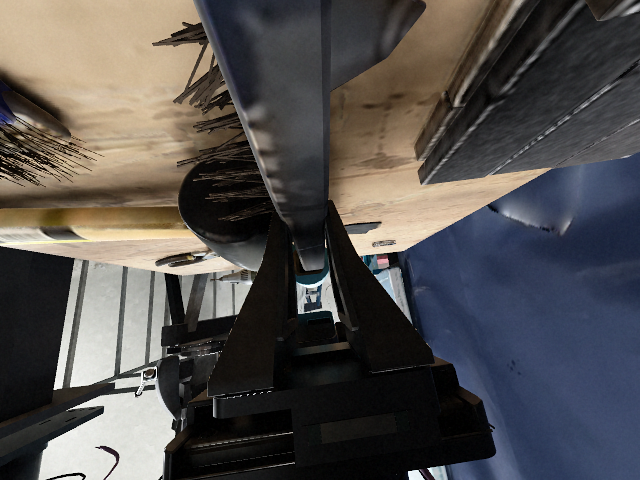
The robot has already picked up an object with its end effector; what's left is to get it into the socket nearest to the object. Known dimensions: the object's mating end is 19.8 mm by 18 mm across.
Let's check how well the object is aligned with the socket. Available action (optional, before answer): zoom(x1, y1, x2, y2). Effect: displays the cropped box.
zoom(270, 210, 370, 310)
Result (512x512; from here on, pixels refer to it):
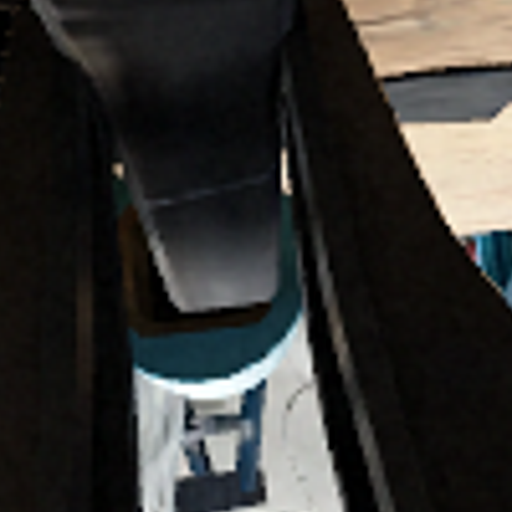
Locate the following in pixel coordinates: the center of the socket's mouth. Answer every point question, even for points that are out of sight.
(193, 262)
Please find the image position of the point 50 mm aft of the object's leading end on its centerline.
(204, 169)
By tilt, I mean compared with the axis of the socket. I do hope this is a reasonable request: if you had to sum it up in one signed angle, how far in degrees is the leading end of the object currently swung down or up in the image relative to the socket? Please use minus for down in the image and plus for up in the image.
-6.0°
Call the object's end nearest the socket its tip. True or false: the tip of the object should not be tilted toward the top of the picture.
False
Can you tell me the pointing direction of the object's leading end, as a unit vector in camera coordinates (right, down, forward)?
[0.02, 0.35, 0.94]
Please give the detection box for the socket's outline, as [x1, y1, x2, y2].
[127, 201, 259, 325]
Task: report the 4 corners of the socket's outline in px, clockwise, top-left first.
(127, 215), (247, 201), (259, 311), (137, 325)
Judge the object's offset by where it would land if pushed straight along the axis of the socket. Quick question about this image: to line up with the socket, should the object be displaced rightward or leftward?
It should be displaced leftward.
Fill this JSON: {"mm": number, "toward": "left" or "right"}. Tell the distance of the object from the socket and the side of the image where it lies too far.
{"mm": 5, "toward": "right"}
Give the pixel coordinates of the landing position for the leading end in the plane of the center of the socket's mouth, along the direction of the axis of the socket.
(222, 265)
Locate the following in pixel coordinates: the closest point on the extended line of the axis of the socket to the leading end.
(191, 258)
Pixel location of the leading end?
(221, 260)
